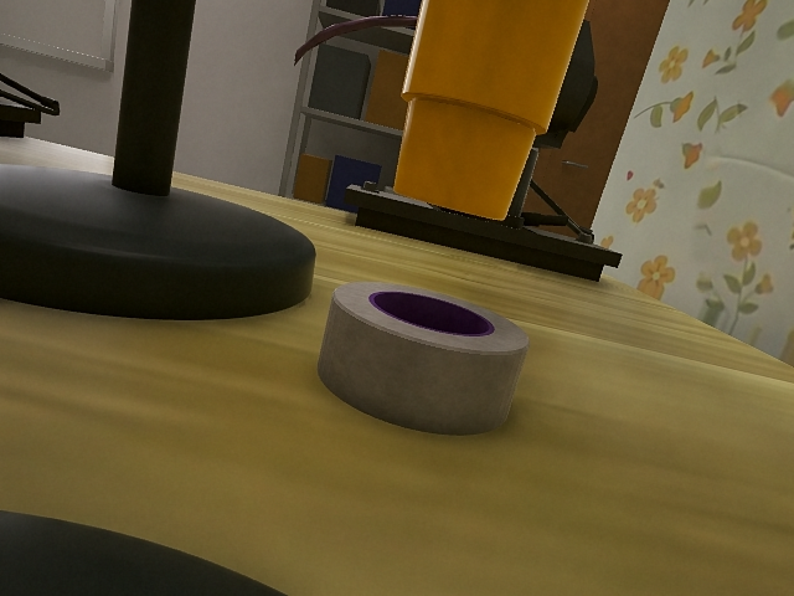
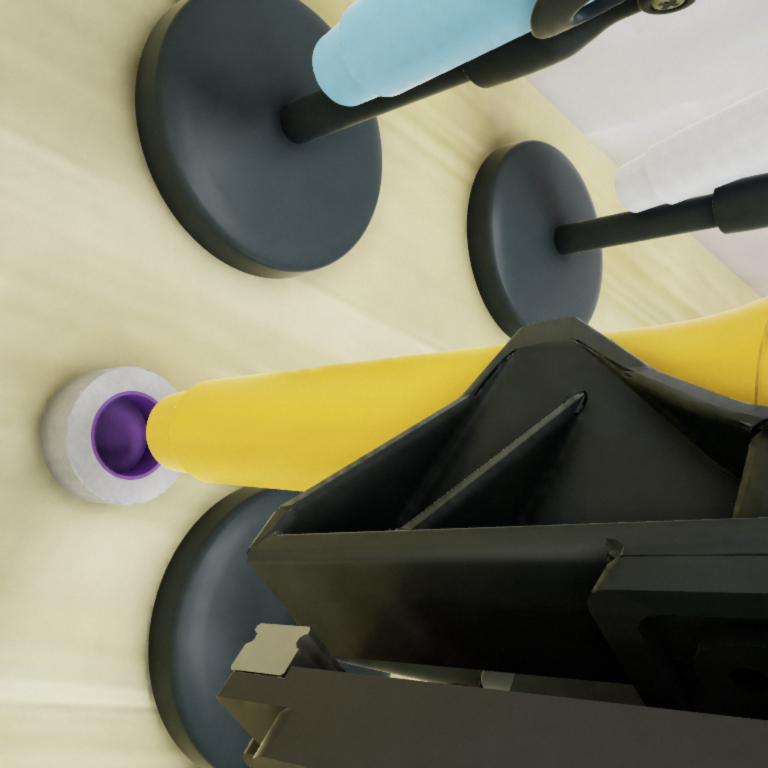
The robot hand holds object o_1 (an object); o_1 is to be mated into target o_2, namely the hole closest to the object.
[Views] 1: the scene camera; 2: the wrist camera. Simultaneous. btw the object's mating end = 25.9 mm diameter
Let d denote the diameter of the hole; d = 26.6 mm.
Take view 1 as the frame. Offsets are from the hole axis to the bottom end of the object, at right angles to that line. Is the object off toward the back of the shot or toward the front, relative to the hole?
Toward the front

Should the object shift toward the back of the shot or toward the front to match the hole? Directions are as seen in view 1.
Toward the back

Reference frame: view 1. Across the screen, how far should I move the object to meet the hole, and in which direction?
2.2 mm to the right

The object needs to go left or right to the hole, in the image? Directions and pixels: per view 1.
Right

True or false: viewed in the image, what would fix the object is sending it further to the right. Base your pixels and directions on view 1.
True
